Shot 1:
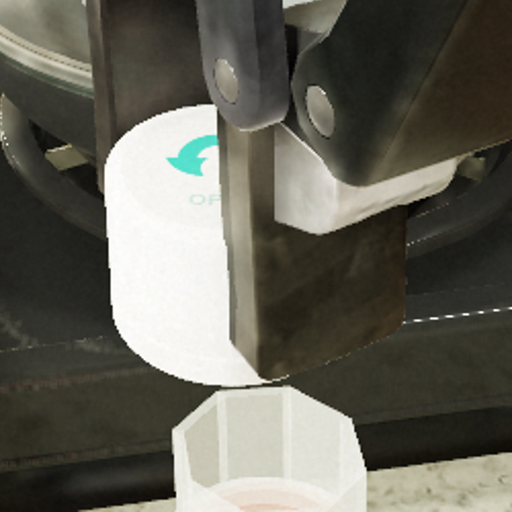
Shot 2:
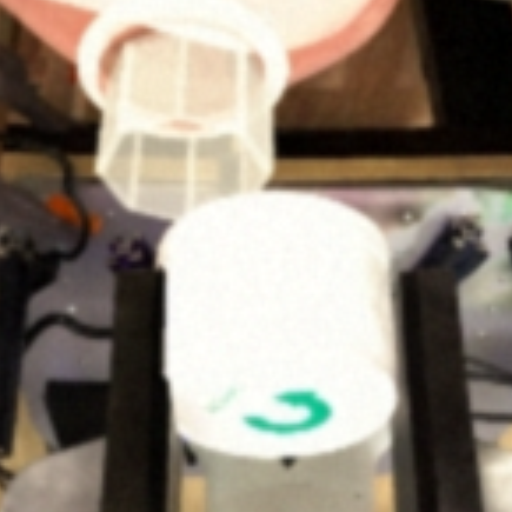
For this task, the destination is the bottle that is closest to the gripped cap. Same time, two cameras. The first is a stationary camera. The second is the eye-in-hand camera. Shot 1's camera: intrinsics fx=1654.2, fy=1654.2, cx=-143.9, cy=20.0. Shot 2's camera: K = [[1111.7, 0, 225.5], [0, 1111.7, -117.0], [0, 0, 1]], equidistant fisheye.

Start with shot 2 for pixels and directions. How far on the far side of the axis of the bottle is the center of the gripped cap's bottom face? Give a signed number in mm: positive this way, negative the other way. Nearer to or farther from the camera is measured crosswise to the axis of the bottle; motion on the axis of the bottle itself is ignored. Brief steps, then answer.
Shot 2: leading end at (273, 260), bottle at (184, 171)
Shot 1: leading end at (226, 306), bottle at (267, 449)
Let g be the gap along the axis, d the offset away from shot 2's camera, and s the offset to the right in shot 2
s ≈ 12.4 mm
In shot 2 it looks 11.5 mm out along the axis: 0.77 g + 0.63 d - 0.03 s = 11.5
In shot 1 it looks -5.0 mm across the axis (right is positive): 0.88 d - 0.48 s = -5.0
Solving: g = 14.5 mm, d = 1.1 mm
Answer: 1.1
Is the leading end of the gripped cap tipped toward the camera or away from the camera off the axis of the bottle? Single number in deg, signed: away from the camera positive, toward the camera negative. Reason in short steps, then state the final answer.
If it were straight, the gripped cap would be seen about 55° from end-on
It's seen about 54° from end-on
Its rear end leans 55 - 54 = 1° toward the camera, so its leading end points away from the camera
Answer: 1
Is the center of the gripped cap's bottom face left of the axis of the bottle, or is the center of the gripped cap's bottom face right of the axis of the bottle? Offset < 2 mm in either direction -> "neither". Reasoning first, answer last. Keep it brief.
Leading end at (273, 260), bottle at (184, 171)
Gap along the axis ≈ 14.4 mm
Pushed straight on, it lands at (272, 178)
Its miss has a component of 87.6 px right
Scale that way ≈ 7.04 px/mm
Offset = 87.6 / 7.04 = 12.4 mm
Answer: right
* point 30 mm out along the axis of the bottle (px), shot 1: (264, 270)
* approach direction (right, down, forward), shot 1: [0.13, 0.86, 0.49]
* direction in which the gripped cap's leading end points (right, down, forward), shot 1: [0.14, 0.86, 0.50]
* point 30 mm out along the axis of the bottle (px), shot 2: (174, 353)
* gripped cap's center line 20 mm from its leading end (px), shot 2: (274, 389)
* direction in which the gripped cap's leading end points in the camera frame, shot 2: [0.02, -0.57, 0.82]
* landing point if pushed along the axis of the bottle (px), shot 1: (229, 387)
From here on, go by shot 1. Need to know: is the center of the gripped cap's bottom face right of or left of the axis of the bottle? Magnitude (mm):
left, 4.8 mm
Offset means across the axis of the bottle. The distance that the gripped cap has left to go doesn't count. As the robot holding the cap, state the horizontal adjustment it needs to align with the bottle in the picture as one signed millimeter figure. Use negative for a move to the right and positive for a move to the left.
-4.8 mm
